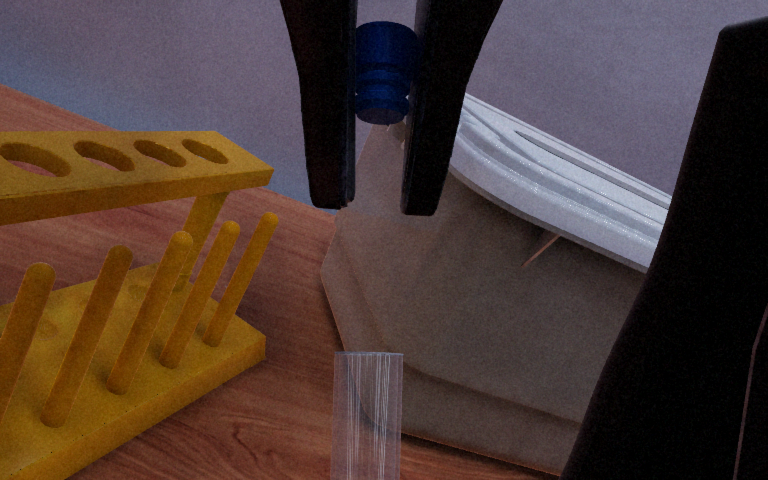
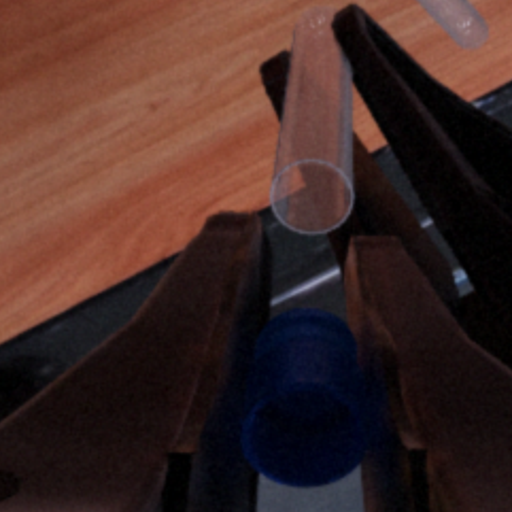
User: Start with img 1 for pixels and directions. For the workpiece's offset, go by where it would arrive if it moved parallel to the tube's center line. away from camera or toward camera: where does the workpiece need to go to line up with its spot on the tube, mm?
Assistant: toward camera, 5 mm
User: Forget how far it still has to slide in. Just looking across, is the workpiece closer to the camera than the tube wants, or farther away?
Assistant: farther away
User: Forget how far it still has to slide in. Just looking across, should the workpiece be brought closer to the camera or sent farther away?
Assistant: closer
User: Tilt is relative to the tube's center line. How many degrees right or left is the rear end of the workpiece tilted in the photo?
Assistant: 2° right.
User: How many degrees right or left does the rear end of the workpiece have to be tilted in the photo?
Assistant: 2° left.
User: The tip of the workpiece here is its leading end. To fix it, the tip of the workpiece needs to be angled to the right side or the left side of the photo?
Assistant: It needs to be angled to the right side.
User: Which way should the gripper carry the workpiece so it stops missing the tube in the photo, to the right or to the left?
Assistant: It should carry it to the left.
